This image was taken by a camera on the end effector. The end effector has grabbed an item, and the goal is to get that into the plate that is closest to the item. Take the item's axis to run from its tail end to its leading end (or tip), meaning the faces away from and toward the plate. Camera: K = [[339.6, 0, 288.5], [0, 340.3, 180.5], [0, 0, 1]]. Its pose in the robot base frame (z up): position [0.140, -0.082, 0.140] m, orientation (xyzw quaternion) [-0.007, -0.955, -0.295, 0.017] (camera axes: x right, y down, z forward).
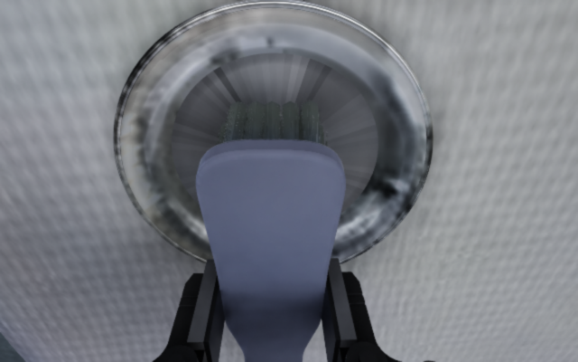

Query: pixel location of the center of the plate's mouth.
x=275, y=173
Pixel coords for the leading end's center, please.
x=273, y=199
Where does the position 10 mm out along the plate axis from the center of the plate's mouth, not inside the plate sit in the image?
x=275, y=187
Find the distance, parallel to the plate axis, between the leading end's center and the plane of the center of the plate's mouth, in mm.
18.5 mm
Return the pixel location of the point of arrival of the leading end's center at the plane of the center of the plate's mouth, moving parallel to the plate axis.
x=274, y=173
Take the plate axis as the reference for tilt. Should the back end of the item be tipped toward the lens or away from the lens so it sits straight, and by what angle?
Toward the lens, 9.1°
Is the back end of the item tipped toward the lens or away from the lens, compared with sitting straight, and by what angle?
Away from the lens, 9.1°
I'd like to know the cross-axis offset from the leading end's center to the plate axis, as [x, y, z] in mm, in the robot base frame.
[-0.8, -0.1, 0.0]
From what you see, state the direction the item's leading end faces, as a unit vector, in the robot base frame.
[-0.01, -0.16, -0.99]
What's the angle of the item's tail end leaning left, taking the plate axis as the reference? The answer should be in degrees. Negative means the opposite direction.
0.4
